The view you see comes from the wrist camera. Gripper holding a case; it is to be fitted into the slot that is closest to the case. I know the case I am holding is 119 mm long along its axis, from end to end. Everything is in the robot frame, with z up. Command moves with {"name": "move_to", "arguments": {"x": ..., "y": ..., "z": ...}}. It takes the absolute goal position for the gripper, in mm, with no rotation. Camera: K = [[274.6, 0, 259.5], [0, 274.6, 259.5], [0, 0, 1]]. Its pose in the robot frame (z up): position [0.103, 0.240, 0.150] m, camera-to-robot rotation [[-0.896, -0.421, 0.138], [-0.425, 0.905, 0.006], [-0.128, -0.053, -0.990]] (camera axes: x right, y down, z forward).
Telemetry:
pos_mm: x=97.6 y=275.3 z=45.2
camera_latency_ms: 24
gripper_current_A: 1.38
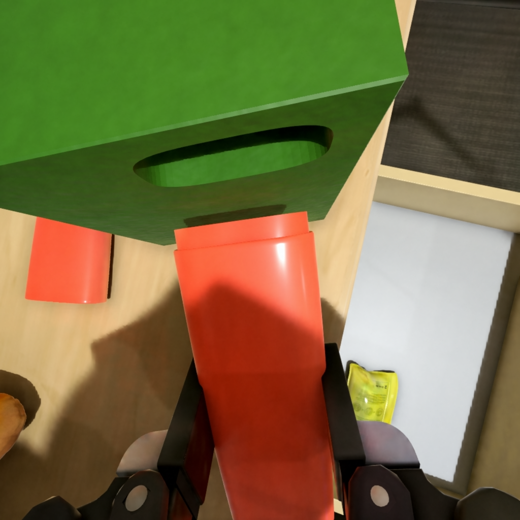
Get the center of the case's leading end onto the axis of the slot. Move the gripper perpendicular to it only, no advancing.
{"name": "move_to", "arguments": {"x": 94.0, "y": 272.9, "z": 68.1}}

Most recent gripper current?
1.38 A
